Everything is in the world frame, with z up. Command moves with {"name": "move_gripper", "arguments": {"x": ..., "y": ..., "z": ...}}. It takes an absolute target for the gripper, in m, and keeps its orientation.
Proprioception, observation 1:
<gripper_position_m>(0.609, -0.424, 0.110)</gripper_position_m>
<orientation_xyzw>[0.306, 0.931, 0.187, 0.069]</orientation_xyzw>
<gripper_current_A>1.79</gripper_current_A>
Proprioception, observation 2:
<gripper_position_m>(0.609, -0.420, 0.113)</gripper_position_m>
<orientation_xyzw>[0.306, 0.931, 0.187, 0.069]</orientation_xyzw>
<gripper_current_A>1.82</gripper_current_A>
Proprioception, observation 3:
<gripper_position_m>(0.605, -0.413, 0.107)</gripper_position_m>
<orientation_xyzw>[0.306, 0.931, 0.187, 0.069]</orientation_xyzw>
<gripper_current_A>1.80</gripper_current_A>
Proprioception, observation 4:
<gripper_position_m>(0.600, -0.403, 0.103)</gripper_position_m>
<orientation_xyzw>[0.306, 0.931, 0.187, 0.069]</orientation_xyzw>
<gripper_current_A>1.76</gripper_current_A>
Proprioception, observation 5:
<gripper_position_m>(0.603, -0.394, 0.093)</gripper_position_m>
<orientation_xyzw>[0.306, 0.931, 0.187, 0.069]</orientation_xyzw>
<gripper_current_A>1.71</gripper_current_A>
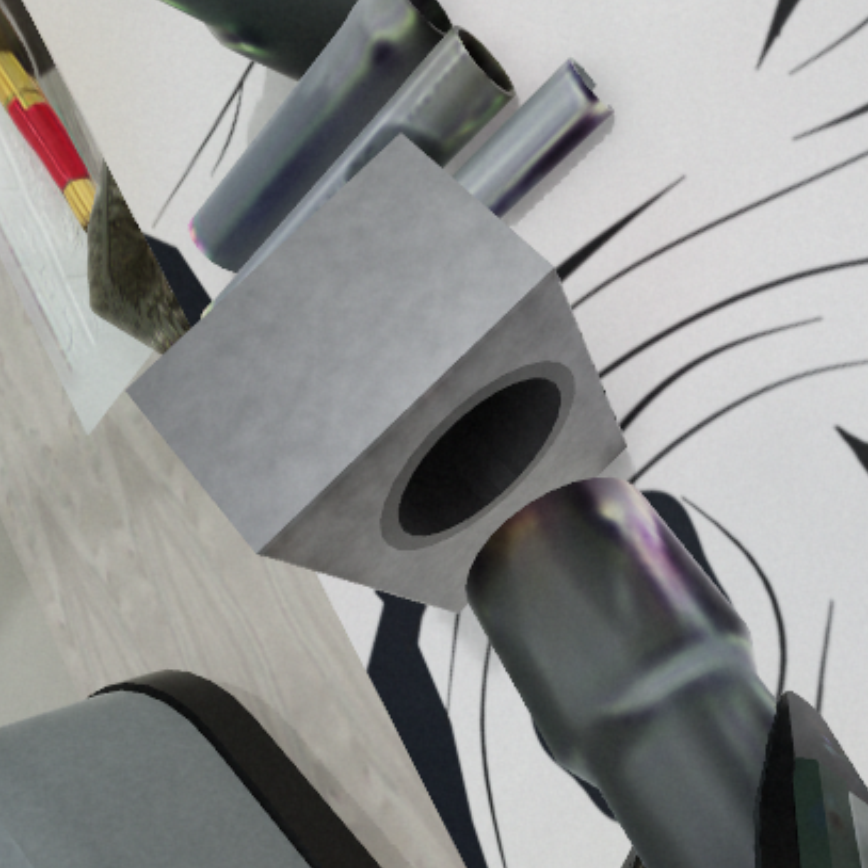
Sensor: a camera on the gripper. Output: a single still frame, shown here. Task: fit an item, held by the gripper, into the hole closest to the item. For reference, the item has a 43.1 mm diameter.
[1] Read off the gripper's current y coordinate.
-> -0.394 m
